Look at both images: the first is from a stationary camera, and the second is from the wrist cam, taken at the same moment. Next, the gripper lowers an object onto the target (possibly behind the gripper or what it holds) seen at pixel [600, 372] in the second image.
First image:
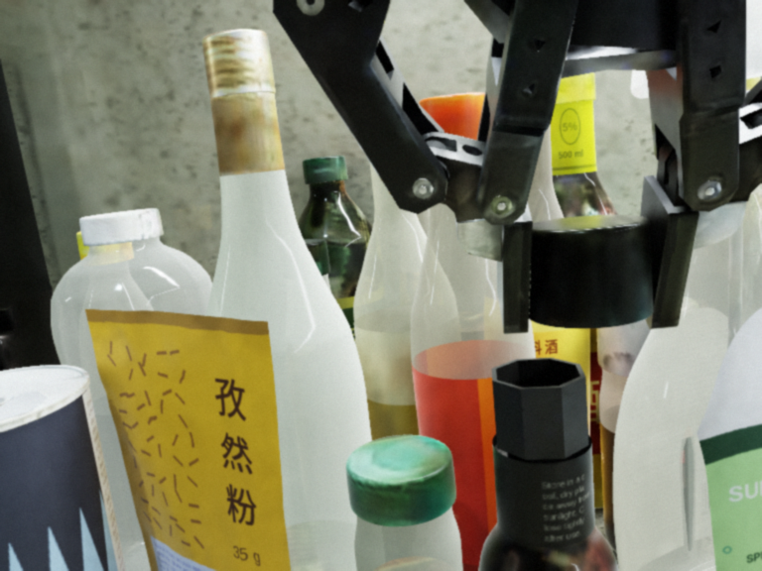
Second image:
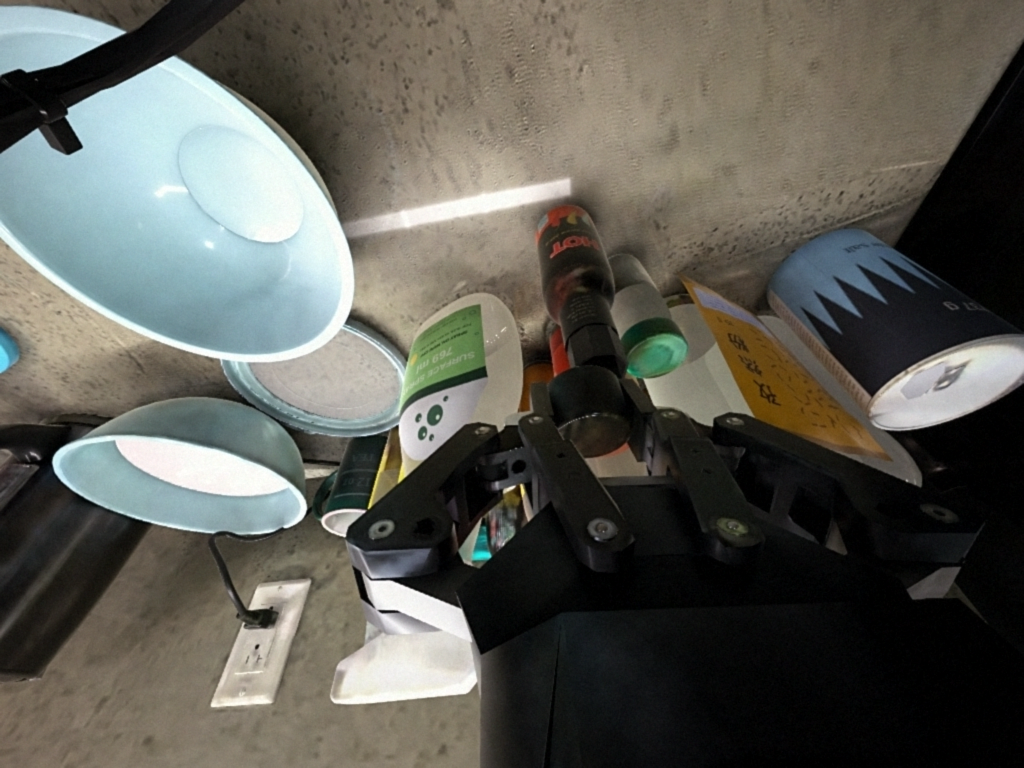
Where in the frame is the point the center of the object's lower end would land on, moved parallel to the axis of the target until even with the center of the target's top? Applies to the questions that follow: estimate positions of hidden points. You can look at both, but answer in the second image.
(574, 361)
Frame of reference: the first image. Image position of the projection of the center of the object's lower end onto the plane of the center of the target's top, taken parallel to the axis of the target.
(590, 380)
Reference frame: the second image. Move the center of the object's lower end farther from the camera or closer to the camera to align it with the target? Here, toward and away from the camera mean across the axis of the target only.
Farther
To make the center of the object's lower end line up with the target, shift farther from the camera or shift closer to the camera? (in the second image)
Farther
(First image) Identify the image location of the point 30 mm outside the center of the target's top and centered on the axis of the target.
(531, 275)
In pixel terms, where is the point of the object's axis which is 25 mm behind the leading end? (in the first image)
(583, 223)
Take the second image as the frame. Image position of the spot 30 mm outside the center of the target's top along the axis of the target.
(613, 419)
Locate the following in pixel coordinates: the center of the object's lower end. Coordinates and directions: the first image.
(587, 312)
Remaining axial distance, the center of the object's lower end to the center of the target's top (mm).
20.1 mm
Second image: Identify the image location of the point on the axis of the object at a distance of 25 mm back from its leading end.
(591, 437)
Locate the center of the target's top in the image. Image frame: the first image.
(537, 372)
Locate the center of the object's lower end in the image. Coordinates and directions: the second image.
(581, 391)
